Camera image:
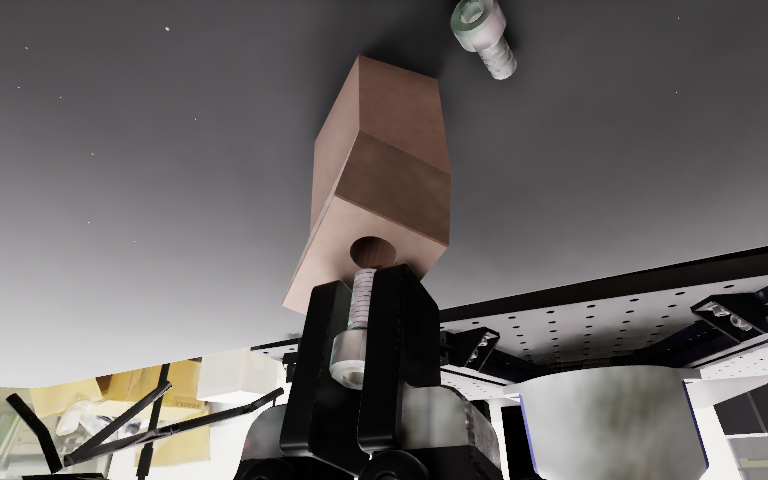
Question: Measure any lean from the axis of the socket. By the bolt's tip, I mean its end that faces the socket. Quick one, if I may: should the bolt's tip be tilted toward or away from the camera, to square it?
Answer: Away
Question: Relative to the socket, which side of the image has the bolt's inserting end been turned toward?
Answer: Left
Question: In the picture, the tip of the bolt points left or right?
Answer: left
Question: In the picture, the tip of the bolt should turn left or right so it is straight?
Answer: right
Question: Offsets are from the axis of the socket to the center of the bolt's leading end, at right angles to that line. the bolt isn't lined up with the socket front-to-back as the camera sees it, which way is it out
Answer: back, away from the camera
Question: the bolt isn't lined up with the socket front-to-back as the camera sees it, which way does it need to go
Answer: forward, toward the camera
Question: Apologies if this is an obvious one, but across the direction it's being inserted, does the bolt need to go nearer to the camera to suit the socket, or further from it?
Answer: nearer
